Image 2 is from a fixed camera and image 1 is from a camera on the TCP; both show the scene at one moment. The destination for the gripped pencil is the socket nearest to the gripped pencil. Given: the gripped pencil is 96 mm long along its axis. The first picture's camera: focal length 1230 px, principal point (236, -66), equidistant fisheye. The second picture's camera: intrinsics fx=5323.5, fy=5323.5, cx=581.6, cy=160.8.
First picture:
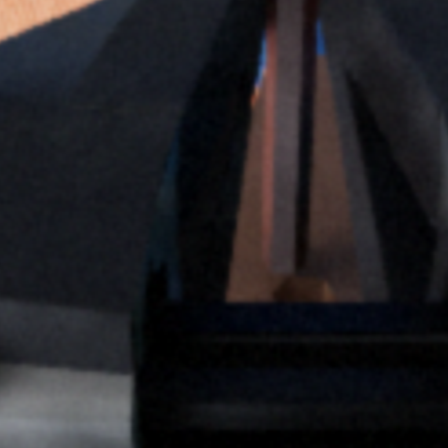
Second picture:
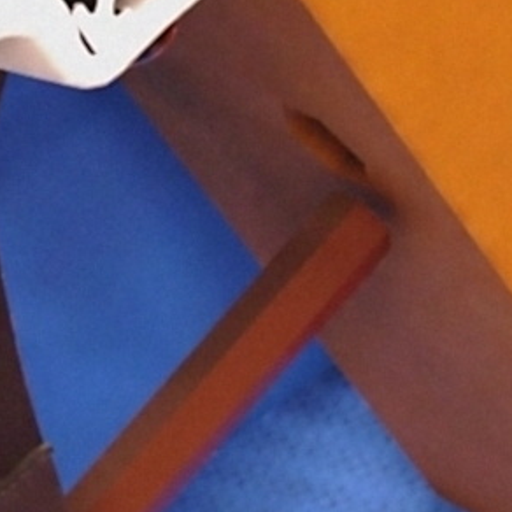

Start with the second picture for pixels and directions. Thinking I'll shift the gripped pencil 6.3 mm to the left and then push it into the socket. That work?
Yes. It's already straight, so go ahead.
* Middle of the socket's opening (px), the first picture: (304, 297)
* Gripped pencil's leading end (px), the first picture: (284, 262)
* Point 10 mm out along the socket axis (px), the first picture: (307, 247)
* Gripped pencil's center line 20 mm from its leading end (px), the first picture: (288, 159)
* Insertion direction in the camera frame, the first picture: [-0.02, 0.90, 0.44]
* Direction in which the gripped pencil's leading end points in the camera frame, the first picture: [-0.01, 0.89, 0.45]
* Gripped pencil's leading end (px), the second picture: (364, 216)
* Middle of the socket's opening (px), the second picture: (326, 146)
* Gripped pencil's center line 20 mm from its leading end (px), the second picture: (210, 391)
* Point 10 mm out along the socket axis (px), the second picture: (249, 233)
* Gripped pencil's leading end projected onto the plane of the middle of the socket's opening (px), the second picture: (381, 196)
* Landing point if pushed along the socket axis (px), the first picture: (283, 273)
